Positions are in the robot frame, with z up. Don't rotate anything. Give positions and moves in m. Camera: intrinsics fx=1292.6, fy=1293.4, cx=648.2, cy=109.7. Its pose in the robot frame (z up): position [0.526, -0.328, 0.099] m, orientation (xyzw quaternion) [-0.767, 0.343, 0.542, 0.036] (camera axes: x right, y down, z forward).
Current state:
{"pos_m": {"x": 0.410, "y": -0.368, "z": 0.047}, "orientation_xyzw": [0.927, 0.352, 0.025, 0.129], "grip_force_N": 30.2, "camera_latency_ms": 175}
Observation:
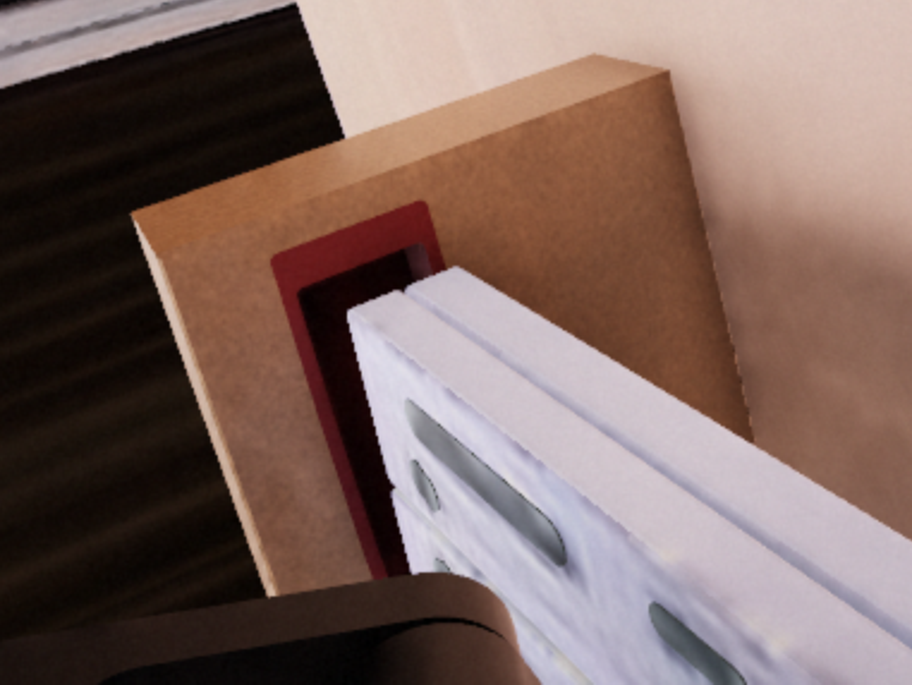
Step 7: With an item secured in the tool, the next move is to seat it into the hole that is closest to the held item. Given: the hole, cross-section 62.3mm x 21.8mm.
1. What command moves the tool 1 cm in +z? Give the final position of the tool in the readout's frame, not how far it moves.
{"x": 0.410, "y": -0.368, "z": 0.057}
